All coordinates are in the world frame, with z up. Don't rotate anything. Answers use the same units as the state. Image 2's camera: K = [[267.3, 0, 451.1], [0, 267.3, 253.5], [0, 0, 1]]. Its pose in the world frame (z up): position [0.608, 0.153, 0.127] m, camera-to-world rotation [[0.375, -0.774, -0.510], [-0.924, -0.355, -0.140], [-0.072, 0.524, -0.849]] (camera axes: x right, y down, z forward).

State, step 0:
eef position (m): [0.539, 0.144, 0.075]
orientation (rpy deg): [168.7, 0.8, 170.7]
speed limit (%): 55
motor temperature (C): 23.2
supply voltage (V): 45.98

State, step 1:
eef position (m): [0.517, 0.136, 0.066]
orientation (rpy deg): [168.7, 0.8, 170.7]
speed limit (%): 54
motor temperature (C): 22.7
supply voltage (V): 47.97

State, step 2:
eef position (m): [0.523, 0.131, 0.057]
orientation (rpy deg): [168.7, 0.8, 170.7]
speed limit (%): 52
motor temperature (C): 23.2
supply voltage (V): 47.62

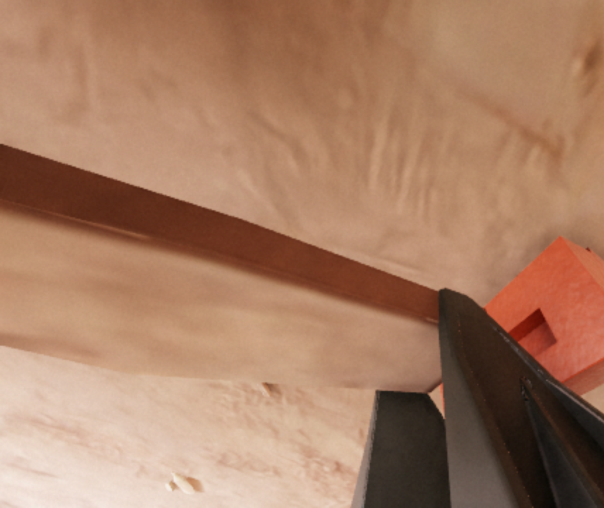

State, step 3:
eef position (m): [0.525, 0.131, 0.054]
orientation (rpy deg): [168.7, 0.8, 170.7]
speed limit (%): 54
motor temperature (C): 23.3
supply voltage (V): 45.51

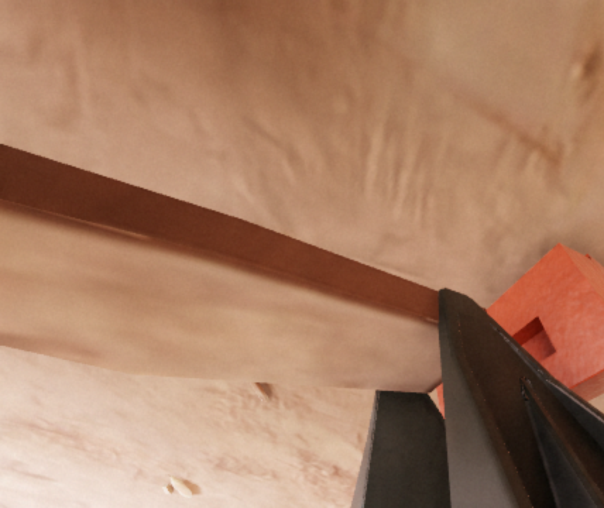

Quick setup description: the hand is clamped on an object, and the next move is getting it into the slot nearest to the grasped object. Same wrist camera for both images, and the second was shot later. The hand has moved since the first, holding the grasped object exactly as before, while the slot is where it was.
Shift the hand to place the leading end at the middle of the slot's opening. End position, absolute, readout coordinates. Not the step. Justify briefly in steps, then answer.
Now at [0.525, 0.131, 0.054]
Move by [-0.009, -0.029, -0.013]
x: 0.525 - 0.009 = 0.516
y: 0.131 - 0.029 = 0.102
z: 0.054 - 0.013 = 0.041
Final answer: [0.516, 0.102, 0.041]
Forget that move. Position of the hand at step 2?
[0.523, 0.131, 0.057]
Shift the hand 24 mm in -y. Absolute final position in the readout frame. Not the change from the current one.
[0.525, 0.107, 0.054]
